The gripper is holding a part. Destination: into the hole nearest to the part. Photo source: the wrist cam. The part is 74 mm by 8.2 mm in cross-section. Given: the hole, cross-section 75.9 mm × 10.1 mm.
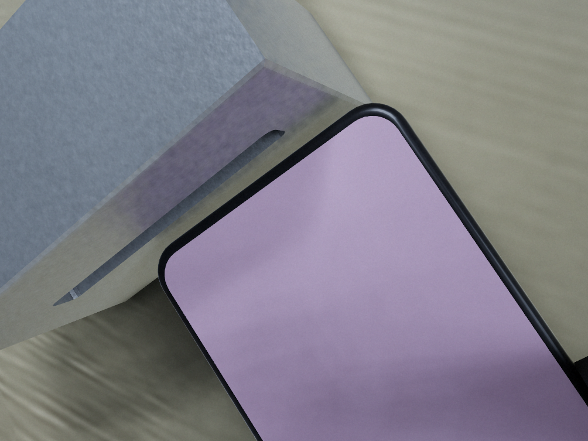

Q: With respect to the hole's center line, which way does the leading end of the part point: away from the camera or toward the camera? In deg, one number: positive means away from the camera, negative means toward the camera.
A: -0.9
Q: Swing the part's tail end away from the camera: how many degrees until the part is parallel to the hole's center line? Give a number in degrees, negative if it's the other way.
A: -0.9
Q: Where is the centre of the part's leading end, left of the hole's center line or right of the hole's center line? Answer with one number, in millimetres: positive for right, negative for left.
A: 25.6
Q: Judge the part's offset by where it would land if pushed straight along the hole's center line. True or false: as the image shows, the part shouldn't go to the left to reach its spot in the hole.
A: False
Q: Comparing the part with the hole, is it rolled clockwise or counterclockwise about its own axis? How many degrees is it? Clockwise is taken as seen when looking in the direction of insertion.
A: Clockwise, 3.0 deg
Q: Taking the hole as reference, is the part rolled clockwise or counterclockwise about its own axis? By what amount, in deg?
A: Clockwise, 3.0 deg
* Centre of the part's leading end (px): (257, 180)
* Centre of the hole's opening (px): (160, 225)
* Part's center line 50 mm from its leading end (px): (371, 355)
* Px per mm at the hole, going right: 4.2
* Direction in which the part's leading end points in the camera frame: [-0.54, -0.83, 0.08]
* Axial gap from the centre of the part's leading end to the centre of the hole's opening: 3.5 mm
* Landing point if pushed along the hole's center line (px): (250, 169)
